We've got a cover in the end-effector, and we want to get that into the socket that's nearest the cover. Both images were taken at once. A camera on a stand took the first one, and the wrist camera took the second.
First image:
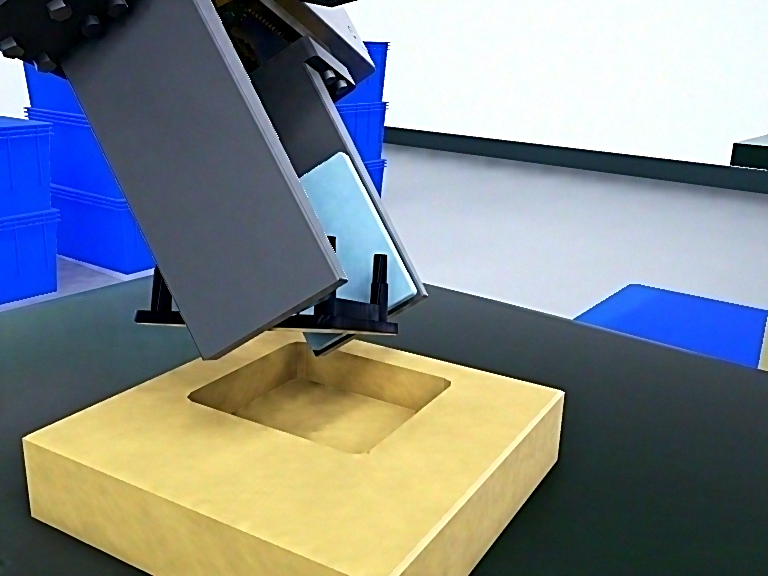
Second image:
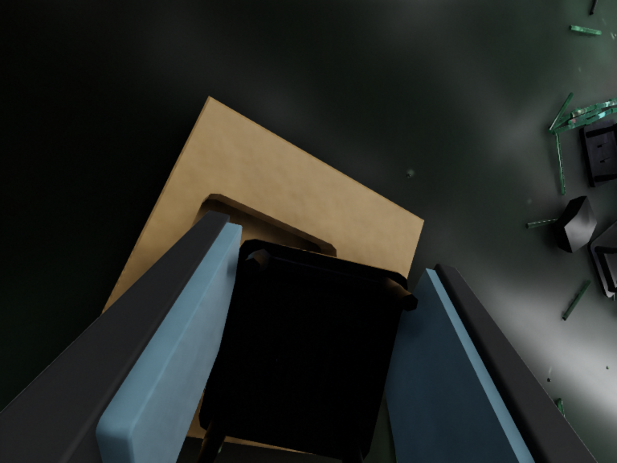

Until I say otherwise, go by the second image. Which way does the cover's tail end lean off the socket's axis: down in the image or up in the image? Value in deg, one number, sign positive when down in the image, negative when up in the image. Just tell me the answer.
2
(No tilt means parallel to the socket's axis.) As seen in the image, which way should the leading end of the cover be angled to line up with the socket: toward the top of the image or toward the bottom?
bottom
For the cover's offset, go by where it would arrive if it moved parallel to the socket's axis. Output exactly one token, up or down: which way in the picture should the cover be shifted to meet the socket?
up
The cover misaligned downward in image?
Yes
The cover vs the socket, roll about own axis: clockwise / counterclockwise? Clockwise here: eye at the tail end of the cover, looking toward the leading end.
Counterclockwise
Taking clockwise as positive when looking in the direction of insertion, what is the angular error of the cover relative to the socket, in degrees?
-9°
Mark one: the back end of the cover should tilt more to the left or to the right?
right
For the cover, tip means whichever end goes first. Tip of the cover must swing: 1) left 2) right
1
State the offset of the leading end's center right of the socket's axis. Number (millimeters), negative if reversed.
9.2
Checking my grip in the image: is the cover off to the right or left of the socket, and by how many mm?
Right, 9.2 mm
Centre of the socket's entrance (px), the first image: (323, 389)
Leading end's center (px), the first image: (273, 329)
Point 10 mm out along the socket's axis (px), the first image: (324, 348)
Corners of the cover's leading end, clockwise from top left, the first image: (126, 323), (329, 329), (403, 335), (233, 329)
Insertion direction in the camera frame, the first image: [-0.03, 0.95, 0.30]
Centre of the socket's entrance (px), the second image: (248, 298)
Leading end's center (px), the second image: (304, 346)
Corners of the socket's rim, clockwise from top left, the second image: (208, 187), (339, 248), (286, 401), (125, 367)
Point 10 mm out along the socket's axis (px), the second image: (258, 306)
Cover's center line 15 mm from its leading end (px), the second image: (306, 379)
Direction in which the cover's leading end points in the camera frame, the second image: [-0.04, 0.00, 1.00]
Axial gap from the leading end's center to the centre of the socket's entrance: 17.0 mm
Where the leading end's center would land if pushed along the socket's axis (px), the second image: (280, 327)
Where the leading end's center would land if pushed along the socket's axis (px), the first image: (274, 402)
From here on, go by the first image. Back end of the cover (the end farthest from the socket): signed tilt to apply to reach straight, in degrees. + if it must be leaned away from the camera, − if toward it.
-21°
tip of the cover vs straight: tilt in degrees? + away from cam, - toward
-21°
